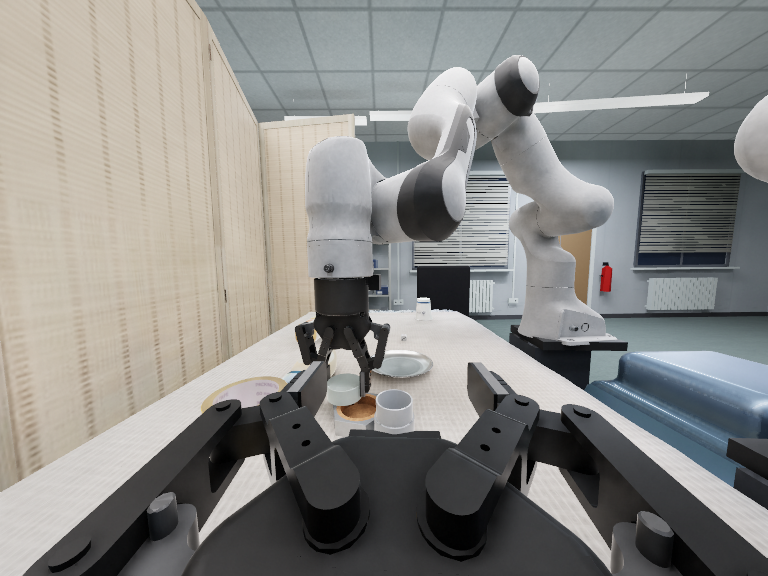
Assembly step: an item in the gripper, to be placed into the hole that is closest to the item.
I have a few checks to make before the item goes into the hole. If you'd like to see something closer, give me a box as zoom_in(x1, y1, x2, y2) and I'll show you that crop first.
zoom_in(300, 360, 400, 460)
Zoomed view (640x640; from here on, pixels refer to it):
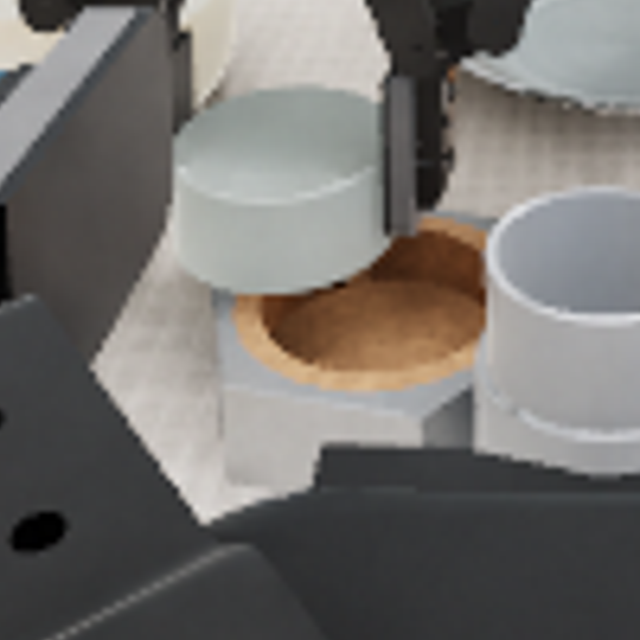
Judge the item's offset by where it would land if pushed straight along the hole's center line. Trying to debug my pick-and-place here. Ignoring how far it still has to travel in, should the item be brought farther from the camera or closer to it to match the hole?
Closer
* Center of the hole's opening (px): [382, 294]
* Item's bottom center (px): [287, 227]
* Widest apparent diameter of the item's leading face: 227 px
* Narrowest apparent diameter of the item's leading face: 124 px
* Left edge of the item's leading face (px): [173, 238]
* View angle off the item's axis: 59 degrees
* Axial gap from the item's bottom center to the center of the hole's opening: 0.0044 m
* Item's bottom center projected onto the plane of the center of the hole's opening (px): [288, 245]
